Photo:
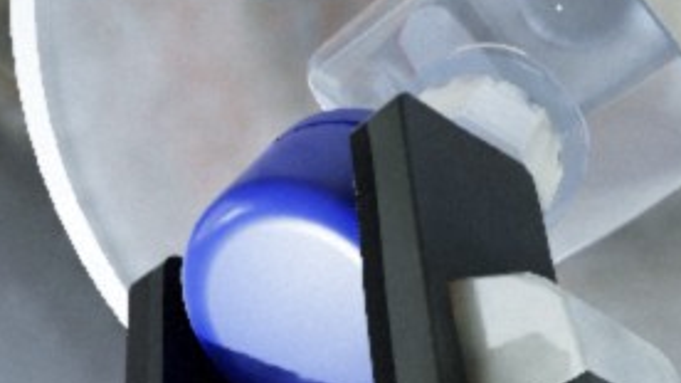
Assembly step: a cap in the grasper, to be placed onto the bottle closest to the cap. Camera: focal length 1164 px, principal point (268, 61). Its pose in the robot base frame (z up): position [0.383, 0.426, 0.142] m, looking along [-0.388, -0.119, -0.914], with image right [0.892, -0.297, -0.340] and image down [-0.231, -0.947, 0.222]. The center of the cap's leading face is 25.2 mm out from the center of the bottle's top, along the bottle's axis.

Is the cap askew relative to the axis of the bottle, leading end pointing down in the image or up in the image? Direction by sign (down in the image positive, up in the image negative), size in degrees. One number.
-7
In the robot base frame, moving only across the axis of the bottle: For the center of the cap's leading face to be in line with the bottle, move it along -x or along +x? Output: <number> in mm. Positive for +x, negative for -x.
4.1
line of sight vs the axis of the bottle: 22°
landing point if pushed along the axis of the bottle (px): (416, 165)
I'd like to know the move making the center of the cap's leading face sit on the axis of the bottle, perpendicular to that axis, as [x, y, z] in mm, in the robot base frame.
[4.1, -5.2, 0.0]
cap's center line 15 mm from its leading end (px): (322, 288)
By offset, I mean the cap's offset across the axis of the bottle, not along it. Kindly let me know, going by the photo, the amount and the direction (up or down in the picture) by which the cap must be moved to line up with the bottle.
Down, 3.7 mm
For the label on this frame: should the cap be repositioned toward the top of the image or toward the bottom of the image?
Bottom
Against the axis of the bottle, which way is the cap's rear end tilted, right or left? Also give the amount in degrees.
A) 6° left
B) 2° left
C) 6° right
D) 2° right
A
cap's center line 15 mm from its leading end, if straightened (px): (334, 275)
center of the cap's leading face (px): (369, 228)
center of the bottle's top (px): (453, 194)
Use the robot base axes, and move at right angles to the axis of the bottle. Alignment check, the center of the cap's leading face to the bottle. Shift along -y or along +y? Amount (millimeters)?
5.2 mm -y
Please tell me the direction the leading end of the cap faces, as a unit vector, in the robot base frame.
[0.13, 0.08, -0.99]
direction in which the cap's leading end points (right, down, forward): [0.43, -0.33, 0.84]
